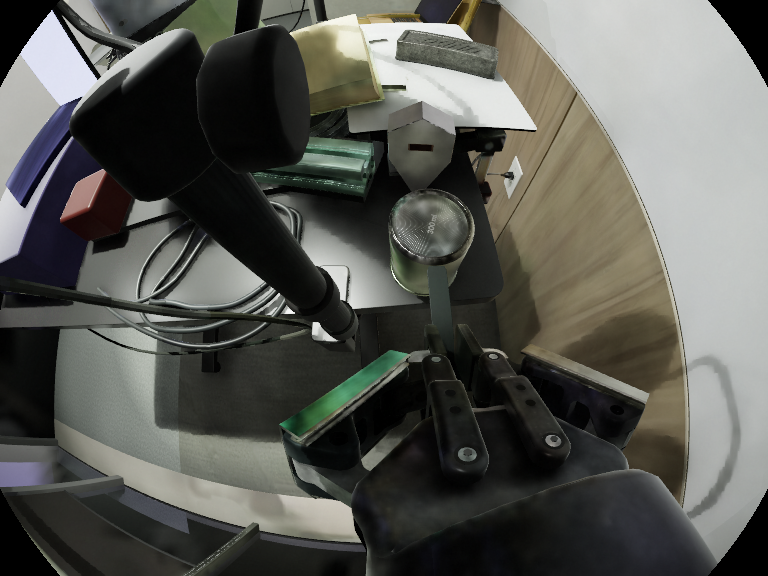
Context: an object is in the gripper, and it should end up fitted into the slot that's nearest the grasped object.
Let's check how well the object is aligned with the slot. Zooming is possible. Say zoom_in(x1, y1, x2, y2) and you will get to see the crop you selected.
zoom_in(310, 90, 580, 360)
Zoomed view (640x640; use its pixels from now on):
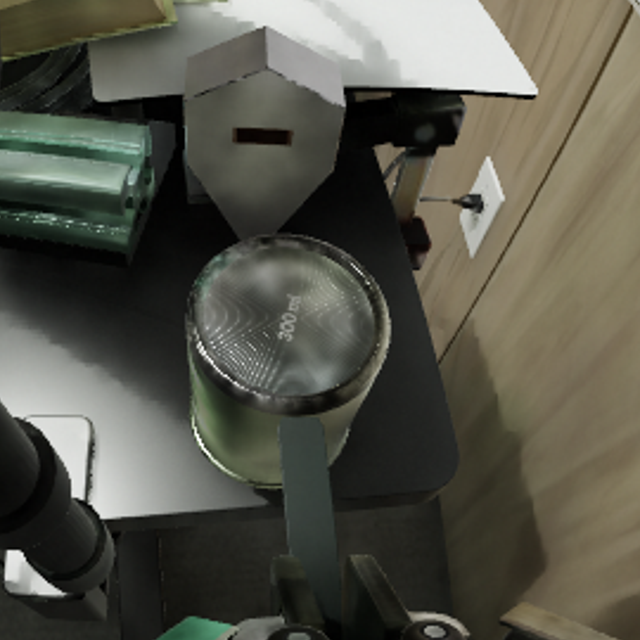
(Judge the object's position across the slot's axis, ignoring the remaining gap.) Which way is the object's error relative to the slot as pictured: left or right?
Right
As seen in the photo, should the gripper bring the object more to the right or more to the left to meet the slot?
It should bring it more to the left.
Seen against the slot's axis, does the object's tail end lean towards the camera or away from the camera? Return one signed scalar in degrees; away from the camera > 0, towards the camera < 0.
2.0
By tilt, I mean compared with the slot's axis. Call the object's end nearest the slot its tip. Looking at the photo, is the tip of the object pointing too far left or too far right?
It's pointing too far left.
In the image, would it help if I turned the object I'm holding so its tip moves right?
Yes
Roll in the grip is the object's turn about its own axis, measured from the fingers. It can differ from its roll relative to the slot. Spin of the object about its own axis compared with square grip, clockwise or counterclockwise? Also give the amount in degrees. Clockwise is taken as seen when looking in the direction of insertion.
Clockwise, 0.8 degrees
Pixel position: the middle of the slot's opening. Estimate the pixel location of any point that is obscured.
(262, 136)
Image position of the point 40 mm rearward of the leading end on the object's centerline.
(312, 565)
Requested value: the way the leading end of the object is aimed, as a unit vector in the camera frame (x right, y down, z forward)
[-0.03, -0.95, 0.31]
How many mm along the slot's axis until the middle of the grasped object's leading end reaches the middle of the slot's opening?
107 mm
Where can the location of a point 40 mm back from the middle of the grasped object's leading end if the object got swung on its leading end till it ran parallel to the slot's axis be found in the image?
(299, 564)
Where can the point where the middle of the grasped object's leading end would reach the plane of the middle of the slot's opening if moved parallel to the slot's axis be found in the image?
(290, 136)
